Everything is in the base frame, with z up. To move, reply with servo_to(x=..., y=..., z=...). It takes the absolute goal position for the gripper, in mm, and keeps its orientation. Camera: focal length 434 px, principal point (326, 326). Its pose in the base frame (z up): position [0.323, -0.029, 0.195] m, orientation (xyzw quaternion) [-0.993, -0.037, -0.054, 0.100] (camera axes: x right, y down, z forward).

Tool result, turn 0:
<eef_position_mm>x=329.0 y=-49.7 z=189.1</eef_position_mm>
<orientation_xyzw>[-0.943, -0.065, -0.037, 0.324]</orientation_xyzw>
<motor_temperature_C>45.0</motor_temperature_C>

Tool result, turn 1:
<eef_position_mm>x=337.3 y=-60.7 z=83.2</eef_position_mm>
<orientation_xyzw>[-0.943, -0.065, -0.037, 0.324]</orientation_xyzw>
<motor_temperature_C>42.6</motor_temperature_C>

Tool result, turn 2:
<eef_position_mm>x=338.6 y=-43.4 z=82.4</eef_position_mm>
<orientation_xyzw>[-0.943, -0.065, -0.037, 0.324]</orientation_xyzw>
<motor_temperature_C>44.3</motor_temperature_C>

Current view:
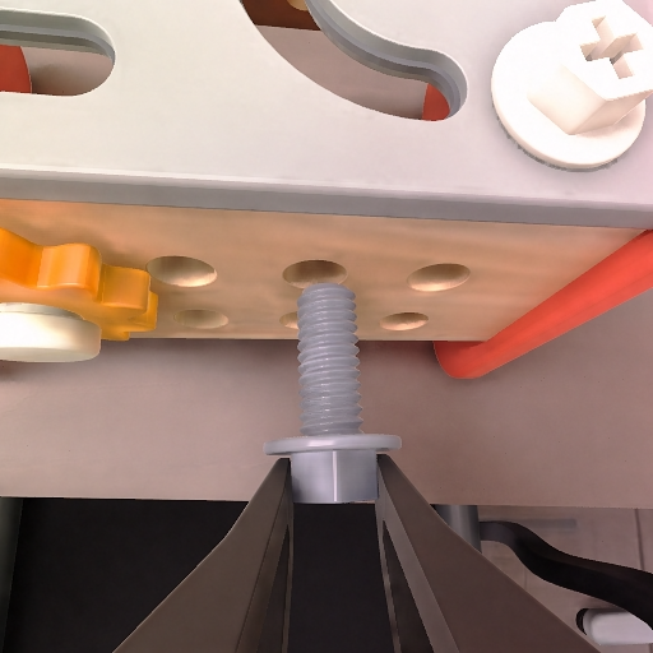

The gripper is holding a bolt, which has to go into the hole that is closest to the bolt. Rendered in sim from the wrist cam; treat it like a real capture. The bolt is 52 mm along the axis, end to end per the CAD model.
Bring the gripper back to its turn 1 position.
servo_to(x=337.3, y=-60.7, z=83.2)

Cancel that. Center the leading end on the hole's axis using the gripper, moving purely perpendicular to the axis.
servo_to(x=335.2, y=-43.6, z=82.7)
